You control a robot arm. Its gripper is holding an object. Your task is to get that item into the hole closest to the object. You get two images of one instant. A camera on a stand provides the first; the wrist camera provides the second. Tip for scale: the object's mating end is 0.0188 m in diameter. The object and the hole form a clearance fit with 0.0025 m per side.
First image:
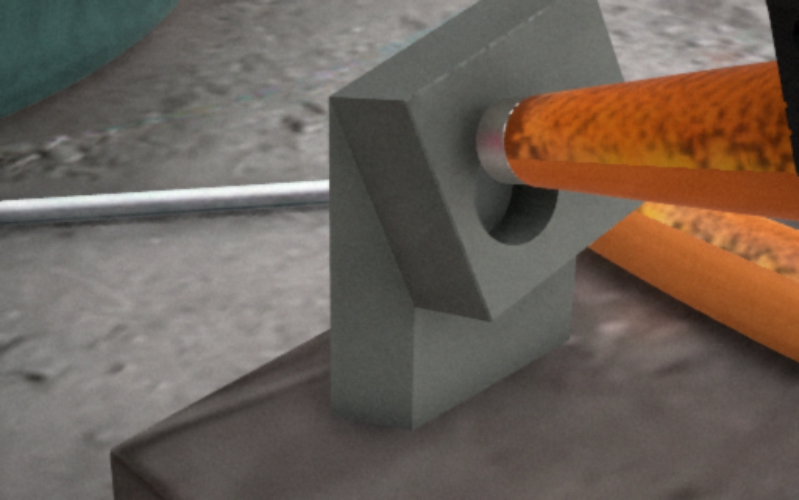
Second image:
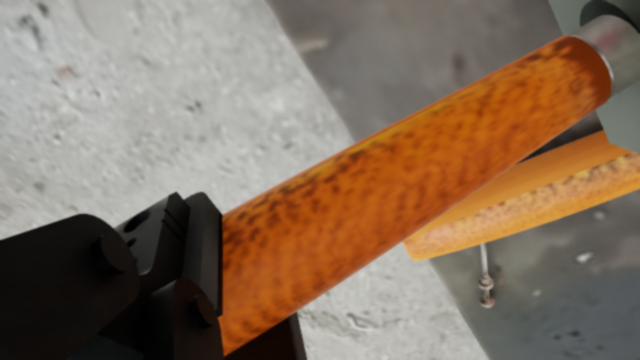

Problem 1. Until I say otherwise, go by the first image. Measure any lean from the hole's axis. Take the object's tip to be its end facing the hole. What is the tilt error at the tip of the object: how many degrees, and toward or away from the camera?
4° away from the camera
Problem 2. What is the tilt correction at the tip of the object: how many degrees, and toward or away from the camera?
4° toward the camera
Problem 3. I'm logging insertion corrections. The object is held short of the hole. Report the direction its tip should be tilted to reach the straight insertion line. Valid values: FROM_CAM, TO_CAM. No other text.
TO_CAM
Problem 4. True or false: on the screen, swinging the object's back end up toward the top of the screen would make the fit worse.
True
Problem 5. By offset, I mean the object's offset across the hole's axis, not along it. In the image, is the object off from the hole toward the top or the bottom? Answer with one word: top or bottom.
top
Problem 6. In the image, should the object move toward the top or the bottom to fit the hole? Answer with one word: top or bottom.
bottom
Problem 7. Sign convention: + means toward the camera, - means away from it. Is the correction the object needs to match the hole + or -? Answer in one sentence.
The correction is -.
